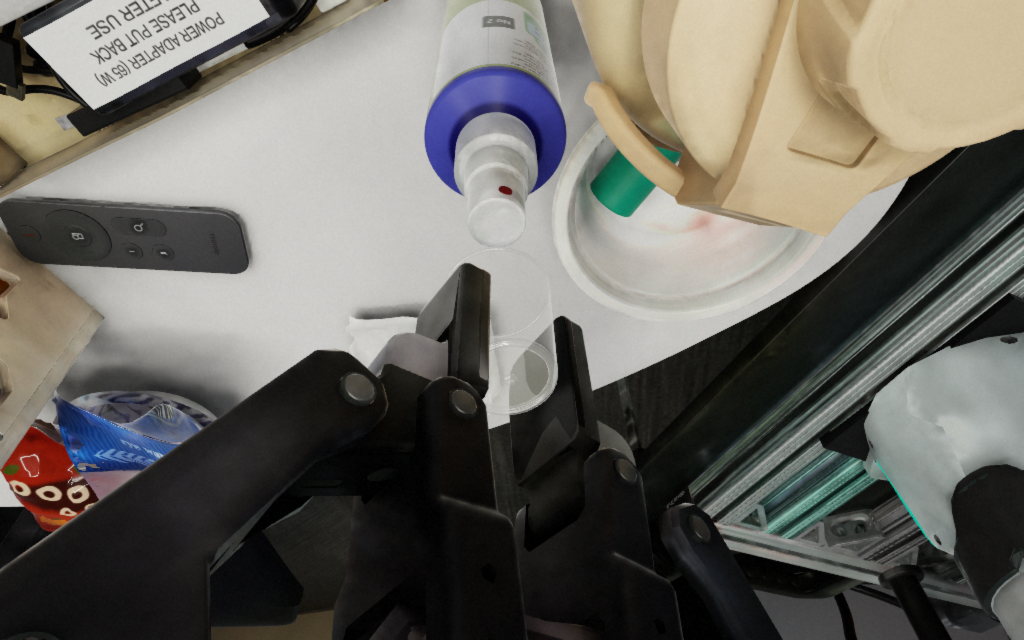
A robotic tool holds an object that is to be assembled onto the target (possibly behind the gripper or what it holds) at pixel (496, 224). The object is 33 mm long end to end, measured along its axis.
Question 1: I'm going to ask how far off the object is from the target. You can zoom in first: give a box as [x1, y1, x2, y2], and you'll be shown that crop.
[280, 110, 660, 490]
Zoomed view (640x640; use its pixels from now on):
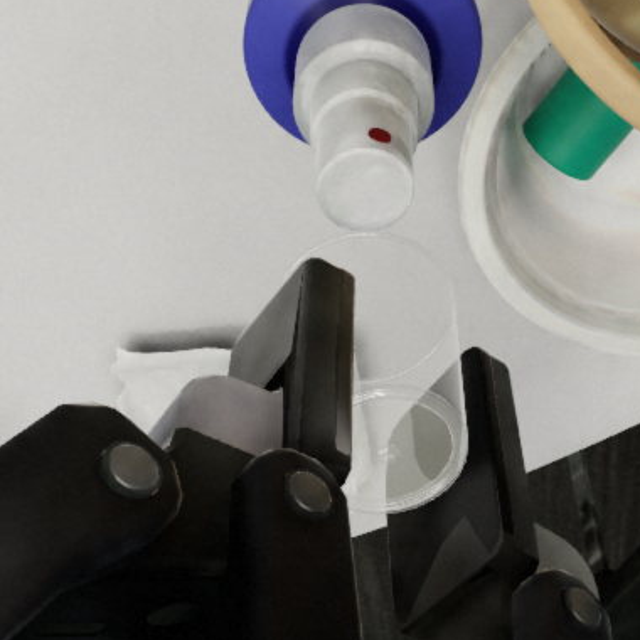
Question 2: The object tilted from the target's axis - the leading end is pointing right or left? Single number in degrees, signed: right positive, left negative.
-4
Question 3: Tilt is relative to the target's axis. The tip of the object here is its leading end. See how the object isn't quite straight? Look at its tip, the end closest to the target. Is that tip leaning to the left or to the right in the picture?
Left
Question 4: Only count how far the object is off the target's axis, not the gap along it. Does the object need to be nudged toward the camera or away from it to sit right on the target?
Away from it
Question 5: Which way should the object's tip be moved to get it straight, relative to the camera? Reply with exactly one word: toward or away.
toward
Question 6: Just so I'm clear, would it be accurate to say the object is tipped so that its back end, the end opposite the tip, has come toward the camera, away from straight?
Yes
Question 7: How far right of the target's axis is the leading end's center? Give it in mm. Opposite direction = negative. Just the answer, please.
0
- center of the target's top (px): (365, 192)
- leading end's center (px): (364, 309)
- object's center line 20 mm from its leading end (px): (376, 391)
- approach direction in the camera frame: [-0.03, -0.67, 0.75]
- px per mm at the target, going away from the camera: 4.8
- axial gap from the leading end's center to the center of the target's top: 35 mm
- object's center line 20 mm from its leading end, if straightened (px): (365, 403)
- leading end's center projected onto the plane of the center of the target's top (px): (362, 182)
